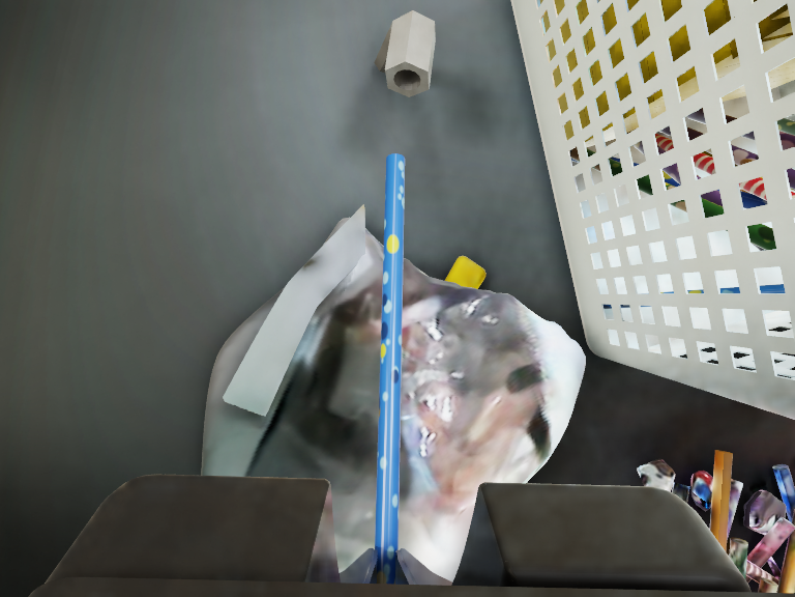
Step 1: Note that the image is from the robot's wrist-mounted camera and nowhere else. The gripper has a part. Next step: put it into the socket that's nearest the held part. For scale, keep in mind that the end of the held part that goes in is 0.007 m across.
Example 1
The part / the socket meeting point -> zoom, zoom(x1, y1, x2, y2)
zoom(270, 0, 540, 270)
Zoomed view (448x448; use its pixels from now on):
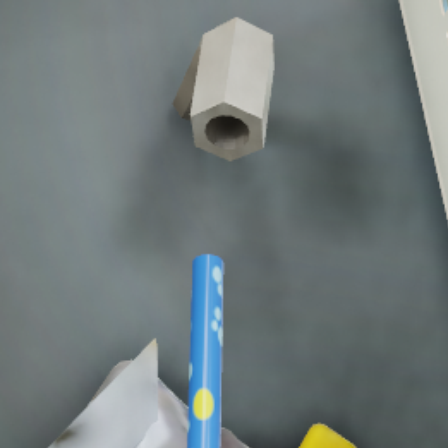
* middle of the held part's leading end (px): (207, 262)
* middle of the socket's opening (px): (227, 132)
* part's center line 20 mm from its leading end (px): (206, 343)
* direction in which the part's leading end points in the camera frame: [0.02, -0.96, 0.29]
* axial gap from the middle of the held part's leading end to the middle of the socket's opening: 35.3 mm
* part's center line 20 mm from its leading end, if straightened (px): (196, 341)
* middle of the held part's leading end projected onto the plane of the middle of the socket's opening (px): (226, 135)
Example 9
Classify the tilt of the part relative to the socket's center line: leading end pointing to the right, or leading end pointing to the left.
left
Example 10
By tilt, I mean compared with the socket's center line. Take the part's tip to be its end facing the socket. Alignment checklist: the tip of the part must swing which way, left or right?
right
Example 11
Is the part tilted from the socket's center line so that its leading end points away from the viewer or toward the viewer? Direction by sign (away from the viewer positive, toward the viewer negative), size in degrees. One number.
-1
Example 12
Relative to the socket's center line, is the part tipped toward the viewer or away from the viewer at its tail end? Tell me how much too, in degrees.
away, 1°
